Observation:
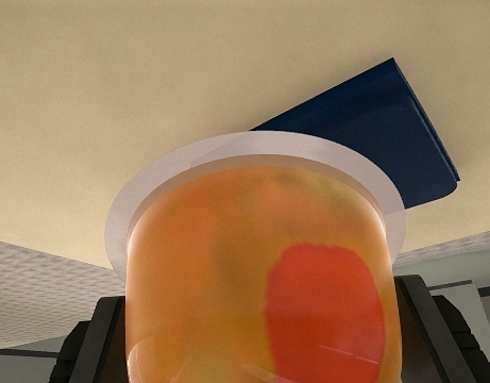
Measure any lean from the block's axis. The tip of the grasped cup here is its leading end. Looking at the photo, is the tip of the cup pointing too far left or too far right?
It's pointing too far left.

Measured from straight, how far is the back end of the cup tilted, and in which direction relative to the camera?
18°, toward the camera

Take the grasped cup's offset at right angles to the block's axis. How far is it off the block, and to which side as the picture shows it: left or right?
31 mm to the left
